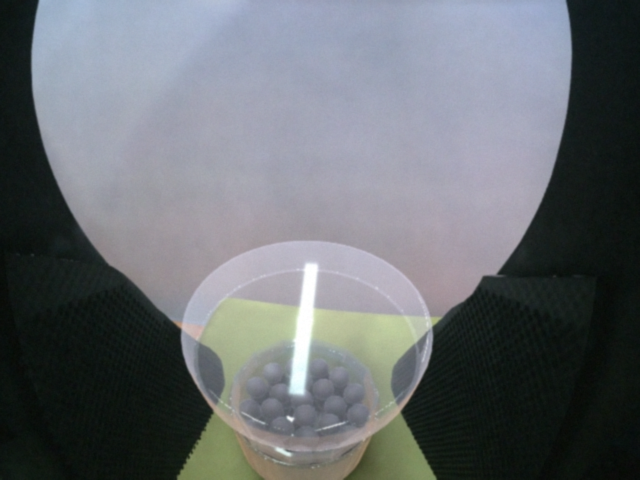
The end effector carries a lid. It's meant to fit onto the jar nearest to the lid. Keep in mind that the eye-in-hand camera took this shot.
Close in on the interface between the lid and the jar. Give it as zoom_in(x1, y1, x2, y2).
zoom_in(130, 160, 450, 480)
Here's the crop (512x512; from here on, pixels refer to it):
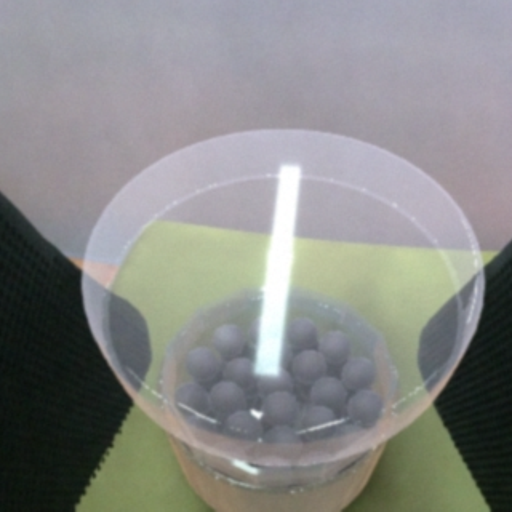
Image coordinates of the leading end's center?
(283, 288)
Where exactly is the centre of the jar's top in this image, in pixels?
(278, 367)
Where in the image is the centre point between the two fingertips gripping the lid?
(282, 318)
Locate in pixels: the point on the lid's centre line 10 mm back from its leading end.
(282, 247)
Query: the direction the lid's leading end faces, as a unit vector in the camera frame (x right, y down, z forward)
[-0.03, 0.84, 0.54]
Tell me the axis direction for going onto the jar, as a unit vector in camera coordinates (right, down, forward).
[-0.05, 0.89, 0.45]
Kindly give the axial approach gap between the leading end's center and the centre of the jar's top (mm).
34 mm
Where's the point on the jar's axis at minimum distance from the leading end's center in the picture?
(281, 259)
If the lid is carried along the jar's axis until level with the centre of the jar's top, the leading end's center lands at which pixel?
(280, 393)
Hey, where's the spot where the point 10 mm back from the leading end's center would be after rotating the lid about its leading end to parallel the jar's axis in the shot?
(284, 242)
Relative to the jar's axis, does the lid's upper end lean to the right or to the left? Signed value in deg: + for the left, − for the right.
1
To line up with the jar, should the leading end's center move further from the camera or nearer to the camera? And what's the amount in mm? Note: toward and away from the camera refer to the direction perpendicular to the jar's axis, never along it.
Further, 7 mm
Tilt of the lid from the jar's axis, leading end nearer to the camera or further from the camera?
Further
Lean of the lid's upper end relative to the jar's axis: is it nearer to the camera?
Yes
